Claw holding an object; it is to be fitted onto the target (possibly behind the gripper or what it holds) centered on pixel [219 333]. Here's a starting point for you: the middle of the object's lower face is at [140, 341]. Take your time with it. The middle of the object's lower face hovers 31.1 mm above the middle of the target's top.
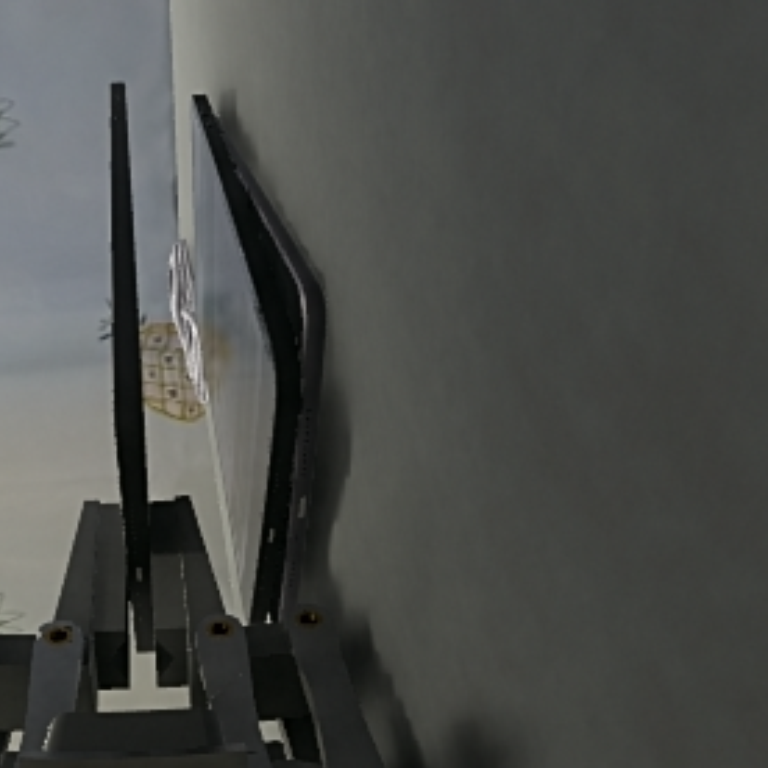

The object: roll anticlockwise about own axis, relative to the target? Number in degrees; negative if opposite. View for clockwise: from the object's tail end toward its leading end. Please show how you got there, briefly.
Across its leading end, its midline runs from [131, 182] to [146, 455]
Matched to the target, that would run from [131, 178] to [146, 460]
So it's rolled about 3° clockwise
Final answer: -3
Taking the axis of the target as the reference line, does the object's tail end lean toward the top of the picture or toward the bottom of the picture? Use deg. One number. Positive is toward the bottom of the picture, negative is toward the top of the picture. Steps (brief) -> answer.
Leading end at [140, 341]
10 mm back along its center line: [112, 342]
If it were straight, that would be at [112, 343]
The difference has a component of 0.4 px toward the top of the picture
At about 2.72 px/mm, that's 0.4 / 2.72 = 0.1 mm
Its tail end leans asin(0.1 / 10) = 1° that way, so its leading end points toward the bottom of the picture
Final answer: -1
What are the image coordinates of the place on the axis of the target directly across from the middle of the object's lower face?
[140, 339]
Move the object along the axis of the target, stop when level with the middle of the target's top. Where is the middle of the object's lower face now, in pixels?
[224, 334]
